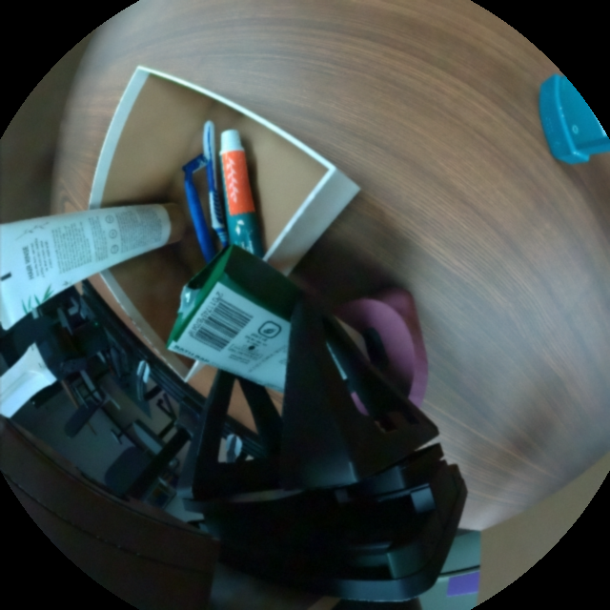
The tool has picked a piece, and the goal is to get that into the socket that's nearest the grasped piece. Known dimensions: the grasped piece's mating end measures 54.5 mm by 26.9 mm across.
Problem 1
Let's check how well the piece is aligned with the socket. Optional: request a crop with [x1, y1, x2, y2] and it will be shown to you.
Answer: [90, 240, 410, 560]
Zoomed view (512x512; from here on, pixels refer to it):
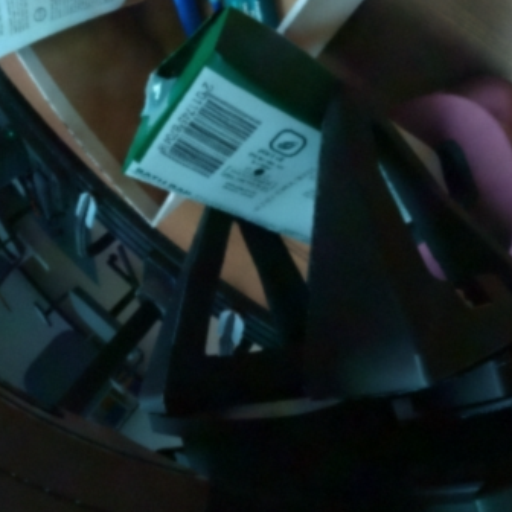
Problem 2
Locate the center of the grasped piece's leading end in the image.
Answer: [384, 206]
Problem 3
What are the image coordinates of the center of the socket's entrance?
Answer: [399, 211]
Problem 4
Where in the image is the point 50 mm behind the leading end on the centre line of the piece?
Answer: [274, 150]
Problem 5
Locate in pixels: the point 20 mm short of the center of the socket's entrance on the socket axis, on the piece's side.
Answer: [359, 197]
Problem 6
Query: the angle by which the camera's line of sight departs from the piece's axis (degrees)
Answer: 46°
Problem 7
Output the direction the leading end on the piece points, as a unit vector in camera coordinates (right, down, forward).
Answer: [0.71, 0.48, 0.51]
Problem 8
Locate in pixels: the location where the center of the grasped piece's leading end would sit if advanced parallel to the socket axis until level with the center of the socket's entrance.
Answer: [392, 209]
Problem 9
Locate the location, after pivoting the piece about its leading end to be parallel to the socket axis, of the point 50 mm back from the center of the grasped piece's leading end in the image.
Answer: [267, 160]
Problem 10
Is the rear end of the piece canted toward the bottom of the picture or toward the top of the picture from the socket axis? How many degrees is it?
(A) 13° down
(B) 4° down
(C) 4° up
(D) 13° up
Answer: C
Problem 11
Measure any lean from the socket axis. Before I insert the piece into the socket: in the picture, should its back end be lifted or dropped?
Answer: Dropped
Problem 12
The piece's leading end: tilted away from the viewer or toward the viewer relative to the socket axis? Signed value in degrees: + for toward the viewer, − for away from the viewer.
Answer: -2
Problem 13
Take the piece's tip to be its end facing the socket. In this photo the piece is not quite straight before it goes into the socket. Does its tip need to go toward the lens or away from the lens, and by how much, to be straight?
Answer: Toward the lens, 2°
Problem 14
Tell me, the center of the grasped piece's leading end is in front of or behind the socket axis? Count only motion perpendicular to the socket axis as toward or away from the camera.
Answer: behind
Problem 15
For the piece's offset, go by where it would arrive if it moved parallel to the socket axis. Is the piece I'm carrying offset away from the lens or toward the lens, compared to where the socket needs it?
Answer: It's offset away from the lens.
